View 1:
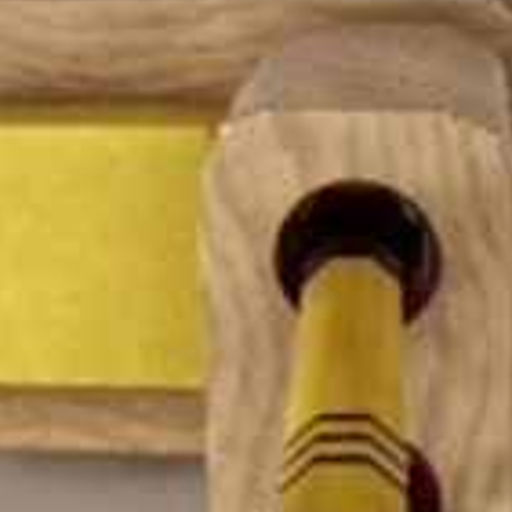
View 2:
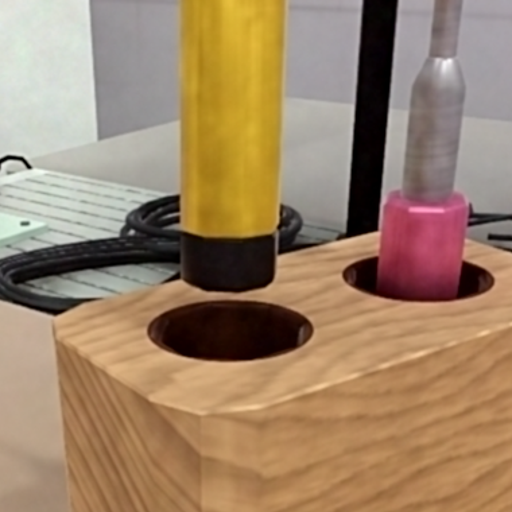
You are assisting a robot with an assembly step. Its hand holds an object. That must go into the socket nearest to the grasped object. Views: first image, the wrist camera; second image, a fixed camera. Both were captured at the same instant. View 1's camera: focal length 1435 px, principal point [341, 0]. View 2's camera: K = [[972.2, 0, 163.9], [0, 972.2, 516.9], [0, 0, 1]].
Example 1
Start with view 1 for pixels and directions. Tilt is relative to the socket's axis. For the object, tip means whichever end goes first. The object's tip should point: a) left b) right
b
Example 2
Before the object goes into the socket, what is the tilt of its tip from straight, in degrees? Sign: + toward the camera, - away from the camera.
+3°
